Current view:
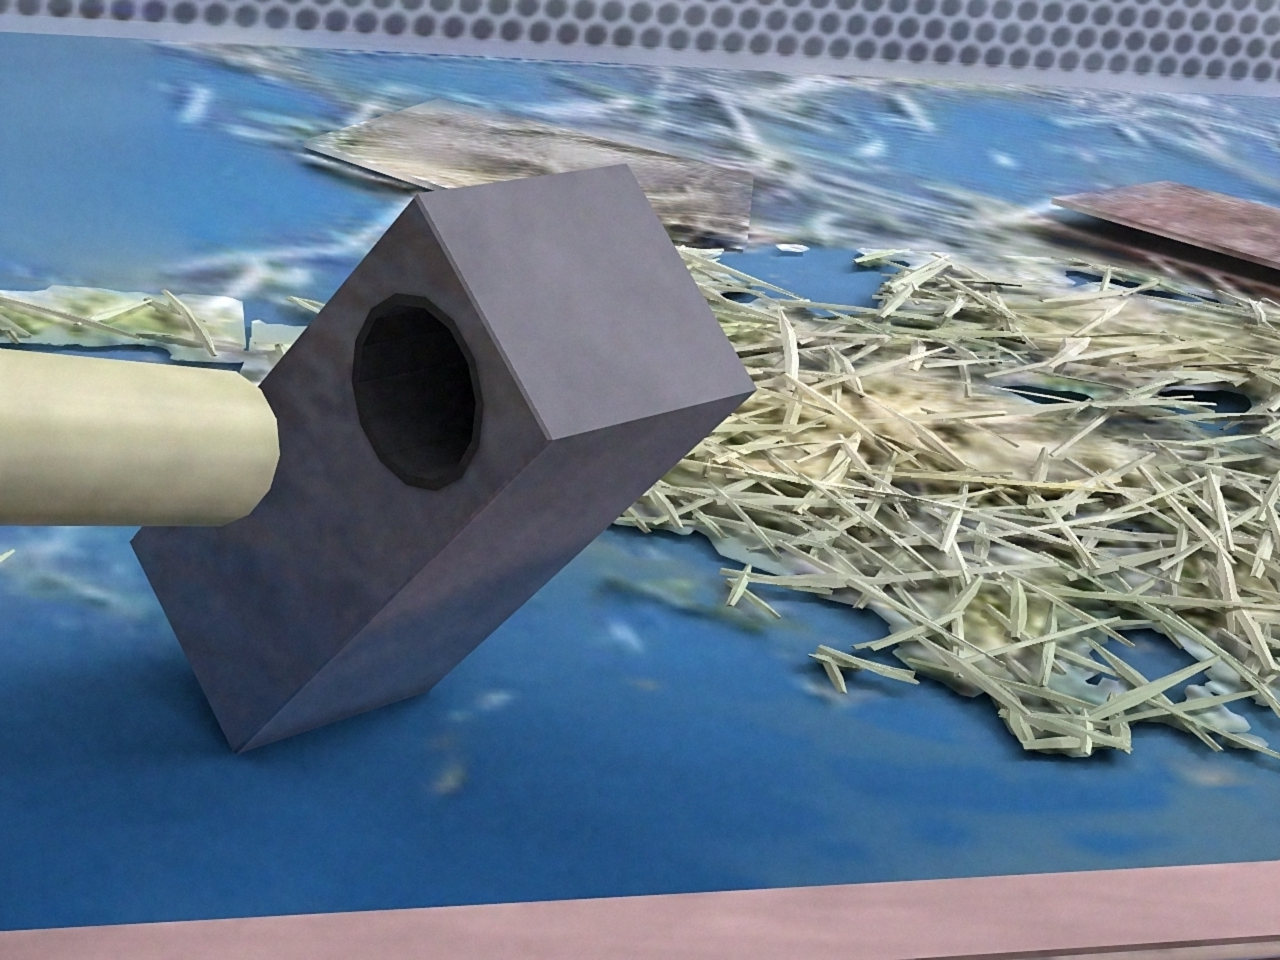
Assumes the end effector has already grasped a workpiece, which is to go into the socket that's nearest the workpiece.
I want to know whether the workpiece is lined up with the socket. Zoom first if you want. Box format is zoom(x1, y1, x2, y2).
zoom(0, 0, 770, 770)
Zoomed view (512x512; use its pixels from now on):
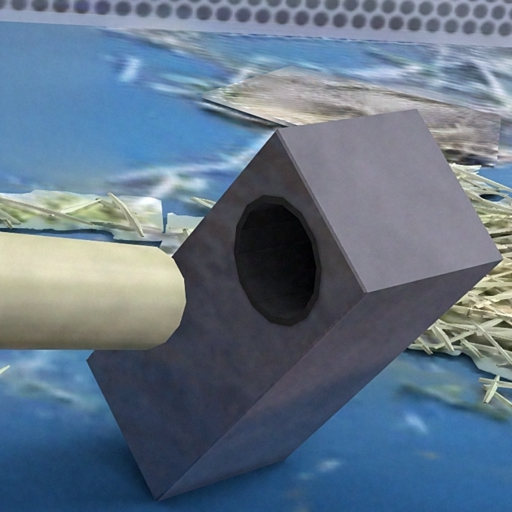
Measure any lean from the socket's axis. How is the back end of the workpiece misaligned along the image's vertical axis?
Tilted up
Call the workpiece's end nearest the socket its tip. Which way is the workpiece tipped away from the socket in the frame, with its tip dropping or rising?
dropping
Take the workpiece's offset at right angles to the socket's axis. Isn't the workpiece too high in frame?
No
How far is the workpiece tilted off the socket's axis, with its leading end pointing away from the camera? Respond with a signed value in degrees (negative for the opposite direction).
20
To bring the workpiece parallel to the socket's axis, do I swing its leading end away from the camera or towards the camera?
towards
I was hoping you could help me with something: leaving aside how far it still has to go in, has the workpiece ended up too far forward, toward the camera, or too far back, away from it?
back
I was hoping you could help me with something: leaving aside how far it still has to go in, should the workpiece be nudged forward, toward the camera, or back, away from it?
forward
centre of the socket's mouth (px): [276, 260]
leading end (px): [142, 297]
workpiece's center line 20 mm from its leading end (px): [79, 294]
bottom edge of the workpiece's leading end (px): [149, 349]
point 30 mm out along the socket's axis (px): [162, 285]
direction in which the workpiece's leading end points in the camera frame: [0.45, 0.02, 0.89]
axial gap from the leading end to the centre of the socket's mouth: 29 mm
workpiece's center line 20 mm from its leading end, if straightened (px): [58, 315]
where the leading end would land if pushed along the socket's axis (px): [253, 273]
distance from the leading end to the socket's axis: 9 mm
